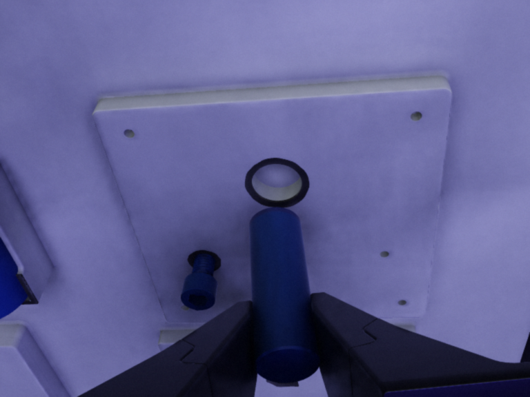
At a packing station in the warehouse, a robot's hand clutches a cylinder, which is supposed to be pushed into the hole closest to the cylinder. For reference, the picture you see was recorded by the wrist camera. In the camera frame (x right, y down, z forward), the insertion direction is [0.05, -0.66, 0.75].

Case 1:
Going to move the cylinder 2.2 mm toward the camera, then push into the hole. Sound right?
Not yet. That move goes the wrong way. Swing the cylinder's rear end 6° left, pivoting on its leading end. Move the cylinder 2.2 mm away from the camera. Then guide it straight in.

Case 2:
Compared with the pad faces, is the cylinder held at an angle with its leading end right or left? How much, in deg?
0°

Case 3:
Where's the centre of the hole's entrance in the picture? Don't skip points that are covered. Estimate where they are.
(276, 183)

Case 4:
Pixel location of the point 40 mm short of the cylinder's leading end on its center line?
(284, 333)

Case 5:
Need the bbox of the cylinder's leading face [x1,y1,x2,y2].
[248, 205, 300, 243]

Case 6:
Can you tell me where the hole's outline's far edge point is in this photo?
(275, 202)

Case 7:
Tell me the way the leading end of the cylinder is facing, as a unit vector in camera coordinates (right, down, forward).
[-0.05, -0.66, 0.75]

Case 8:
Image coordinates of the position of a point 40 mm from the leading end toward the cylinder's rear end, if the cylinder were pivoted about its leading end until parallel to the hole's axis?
(268, 333)

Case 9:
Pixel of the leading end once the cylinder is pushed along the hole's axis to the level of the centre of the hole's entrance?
(277, 178)
